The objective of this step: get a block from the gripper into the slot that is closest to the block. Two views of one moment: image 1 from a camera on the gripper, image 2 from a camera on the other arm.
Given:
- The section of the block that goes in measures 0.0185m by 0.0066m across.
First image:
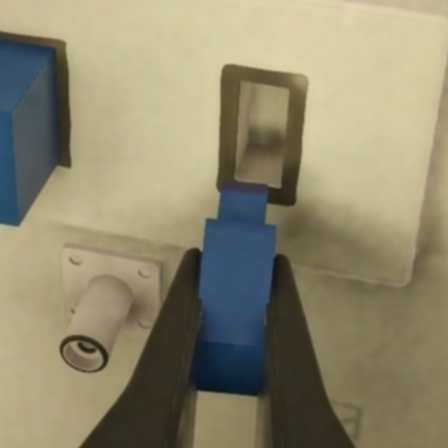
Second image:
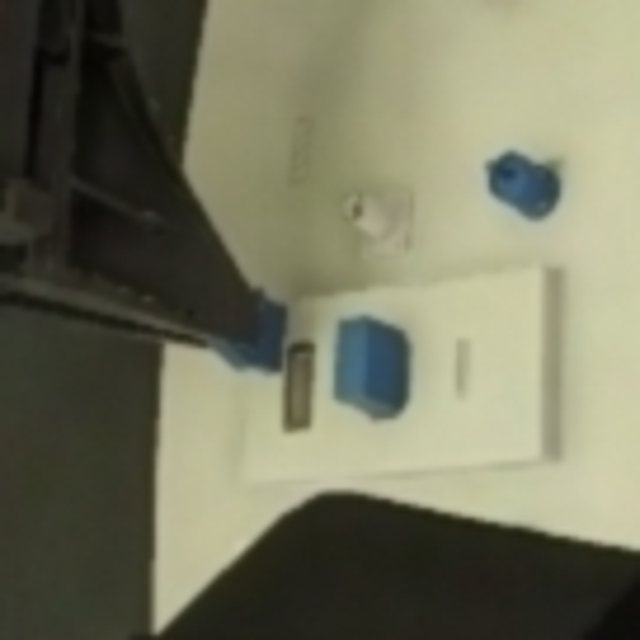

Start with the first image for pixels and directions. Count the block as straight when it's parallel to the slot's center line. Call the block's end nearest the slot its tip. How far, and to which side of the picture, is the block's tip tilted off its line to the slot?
8.9° to the left
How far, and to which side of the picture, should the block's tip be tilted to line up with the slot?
8.9° to the right
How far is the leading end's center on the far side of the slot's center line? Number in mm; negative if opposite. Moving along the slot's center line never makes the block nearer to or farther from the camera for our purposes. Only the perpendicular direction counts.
9.7
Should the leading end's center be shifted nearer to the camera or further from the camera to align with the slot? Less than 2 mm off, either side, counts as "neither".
Nearer
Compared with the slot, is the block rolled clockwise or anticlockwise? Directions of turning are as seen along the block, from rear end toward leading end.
Clockwise
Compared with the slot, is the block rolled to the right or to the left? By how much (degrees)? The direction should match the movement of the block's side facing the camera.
Right, 1.7°
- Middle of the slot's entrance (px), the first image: [260, 138]
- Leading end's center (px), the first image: [240, 229]
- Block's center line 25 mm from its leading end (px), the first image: [227, 364]
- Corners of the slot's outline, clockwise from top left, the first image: [238, 79], [290, 88], [281, 193], [232, 184]
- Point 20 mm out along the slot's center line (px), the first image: [230, 226]
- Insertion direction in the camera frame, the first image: [0.21, -0.54, 0.82]
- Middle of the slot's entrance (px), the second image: [298, 386]
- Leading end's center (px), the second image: [278, 341]
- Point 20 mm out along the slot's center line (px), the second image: [248, 366]
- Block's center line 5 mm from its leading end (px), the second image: [264, 335]
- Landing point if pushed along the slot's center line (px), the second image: [301, 351]
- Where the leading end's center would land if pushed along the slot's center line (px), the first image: [253, 188]
